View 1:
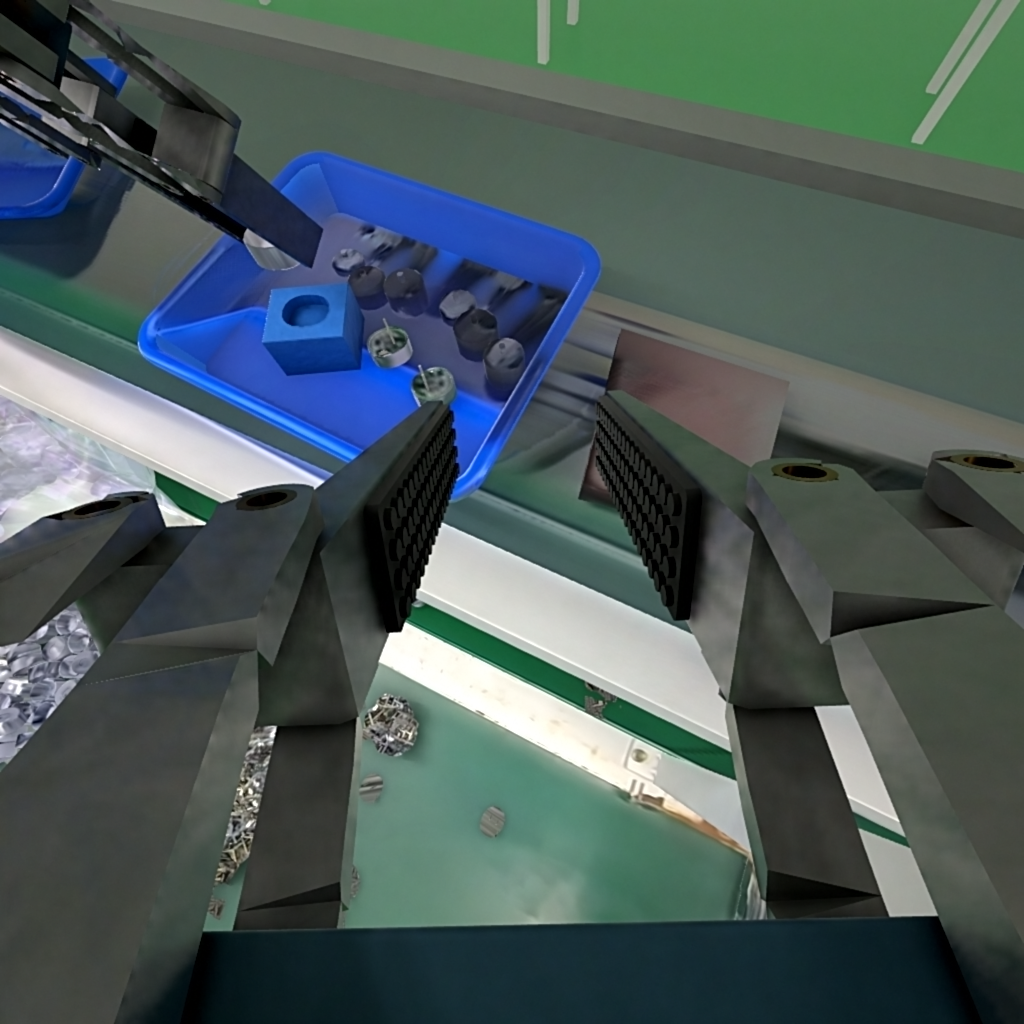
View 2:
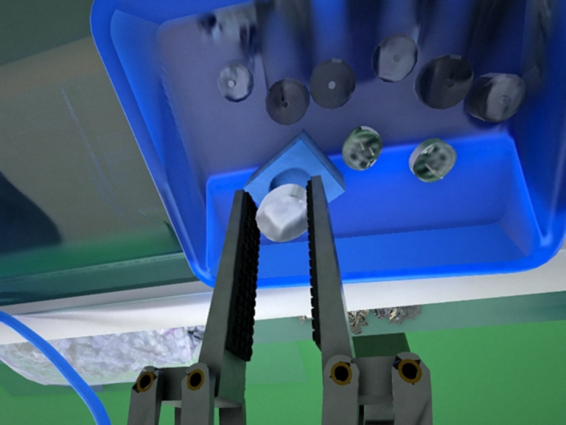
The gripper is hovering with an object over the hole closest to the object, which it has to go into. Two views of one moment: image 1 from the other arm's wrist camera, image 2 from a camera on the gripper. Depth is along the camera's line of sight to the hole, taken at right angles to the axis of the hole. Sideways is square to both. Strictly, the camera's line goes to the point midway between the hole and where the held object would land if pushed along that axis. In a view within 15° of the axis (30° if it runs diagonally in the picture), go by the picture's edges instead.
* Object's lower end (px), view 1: (282, 255)
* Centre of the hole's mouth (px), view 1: (305, 310)
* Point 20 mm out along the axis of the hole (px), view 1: (290, 284)
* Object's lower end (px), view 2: (287, 207)
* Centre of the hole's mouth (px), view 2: (291, 189)
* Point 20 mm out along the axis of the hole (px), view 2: (288, 201)
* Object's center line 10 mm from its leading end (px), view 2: (284, 215)
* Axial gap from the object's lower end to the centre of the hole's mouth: 37.7 mm
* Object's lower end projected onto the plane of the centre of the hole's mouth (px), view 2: (293, 182)
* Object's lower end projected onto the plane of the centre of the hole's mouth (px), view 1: (312, 306)
